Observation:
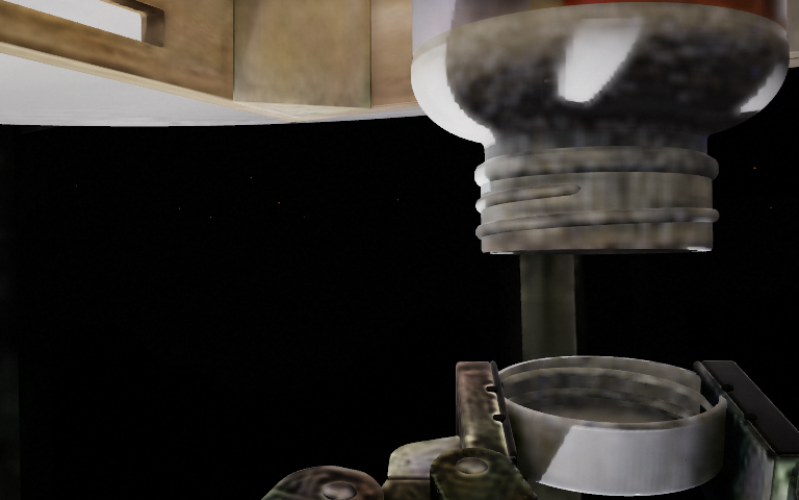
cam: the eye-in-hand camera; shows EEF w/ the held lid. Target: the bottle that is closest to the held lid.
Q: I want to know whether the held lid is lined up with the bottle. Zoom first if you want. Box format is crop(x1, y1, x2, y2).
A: crop(379, 80, 799, 500)
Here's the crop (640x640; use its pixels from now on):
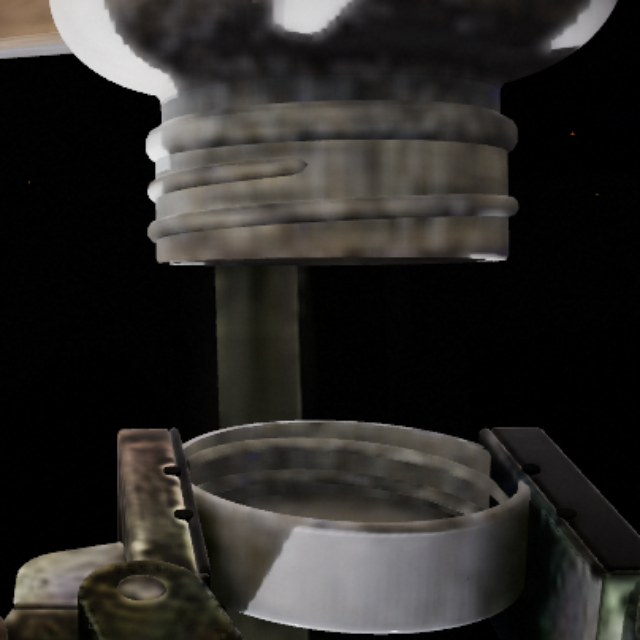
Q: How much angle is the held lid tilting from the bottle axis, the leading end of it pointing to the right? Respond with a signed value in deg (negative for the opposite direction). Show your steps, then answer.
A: Leading end at x=344, y=466
10 mm back along its center line: x=342, y=551
If it were straight, that would be at x=345, y=555
The difference has a component of 3.1 px to the left
At about 9.04 px/mm, that's 3.1 / 9.04 = 0.3 mm
Its tail end leans asin(0.3 / 10) = 2° that way, so its leading end points to the right
So: 2
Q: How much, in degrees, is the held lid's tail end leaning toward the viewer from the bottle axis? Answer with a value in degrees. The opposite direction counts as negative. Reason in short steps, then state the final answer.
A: If it were straight, the held lid would be seen about 97° from end-on
It's seen about 107° from end-on
Its tail end leans 107 - 97 = 10° away from the viewer, so its leading end points toward the viewer
So: -10
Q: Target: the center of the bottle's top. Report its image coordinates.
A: x=328, y=261
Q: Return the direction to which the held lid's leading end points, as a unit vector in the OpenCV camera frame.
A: [-0.01, -0.99, -0.15]
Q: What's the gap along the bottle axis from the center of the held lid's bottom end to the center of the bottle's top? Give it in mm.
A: 22.7 mm
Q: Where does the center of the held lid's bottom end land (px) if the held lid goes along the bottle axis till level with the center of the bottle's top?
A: x=342, y=265
